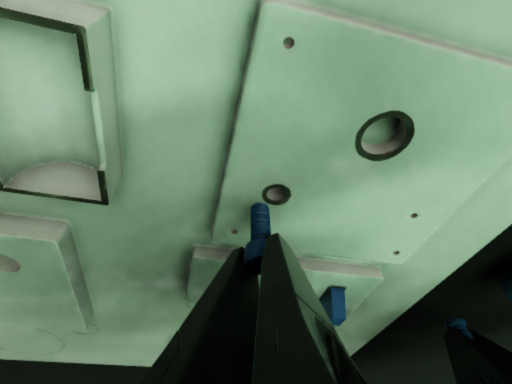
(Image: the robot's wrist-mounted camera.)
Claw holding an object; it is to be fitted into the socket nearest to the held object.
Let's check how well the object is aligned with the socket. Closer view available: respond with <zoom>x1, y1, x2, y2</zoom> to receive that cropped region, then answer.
<zoom>190, 180, 320, 310</zoom>
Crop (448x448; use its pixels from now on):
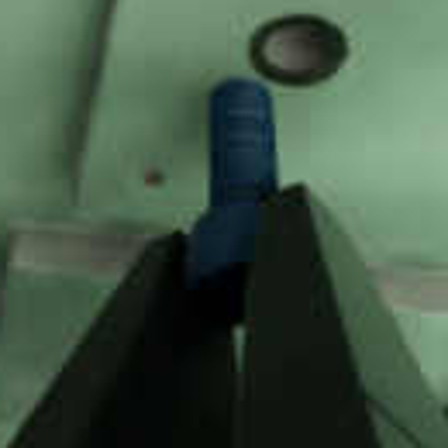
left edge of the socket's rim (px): [263, 53]
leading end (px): [240, 99]
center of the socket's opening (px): [297, 51]
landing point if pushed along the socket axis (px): [238, 54]
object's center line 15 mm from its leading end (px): [244, 197]

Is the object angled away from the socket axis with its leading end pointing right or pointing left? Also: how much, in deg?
0°

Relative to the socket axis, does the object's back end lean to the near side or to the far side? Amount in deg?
1° to the far side
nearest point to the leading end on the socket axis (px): [302, 96]
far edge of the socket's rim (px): [299, 75]
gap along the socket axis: 8.1 mm
